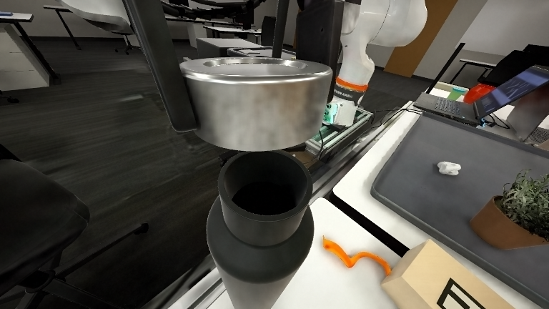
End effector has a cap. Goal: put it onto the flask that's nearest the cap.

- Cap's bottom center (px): [258, 117]
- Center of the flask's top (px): [266, 176]
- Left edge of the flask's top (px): [218, 173]
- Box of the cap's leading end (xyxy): [192, 99, 321, 152]
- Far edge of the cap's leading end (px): [262, 99]
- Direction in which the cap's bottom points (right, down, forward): [-0.03, 0.82, 0.58]
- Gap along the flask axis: 27 mm
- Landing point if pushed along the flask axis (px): [256, 160]
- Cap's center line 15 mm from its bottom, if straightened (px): [260, 83]
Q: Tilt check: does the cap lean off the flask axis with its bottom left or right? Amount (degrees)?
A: 4 degrees right
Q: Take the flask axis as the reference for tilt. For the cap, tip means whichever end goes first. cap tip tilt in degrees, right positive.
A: 4
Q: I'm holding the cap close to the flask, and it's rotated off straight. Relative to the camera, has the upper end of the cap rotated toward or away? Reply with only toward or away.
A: away
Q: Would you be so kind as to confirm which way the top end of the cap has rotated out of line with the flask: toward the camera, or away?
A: Away
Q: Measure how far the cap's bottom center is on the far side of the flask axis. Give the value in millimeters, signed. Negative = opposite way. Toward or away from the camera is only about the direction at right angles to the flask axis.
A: 12
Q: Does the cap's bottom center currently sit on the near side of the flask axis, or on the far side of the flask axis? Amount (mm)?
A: 12 mm to the far side
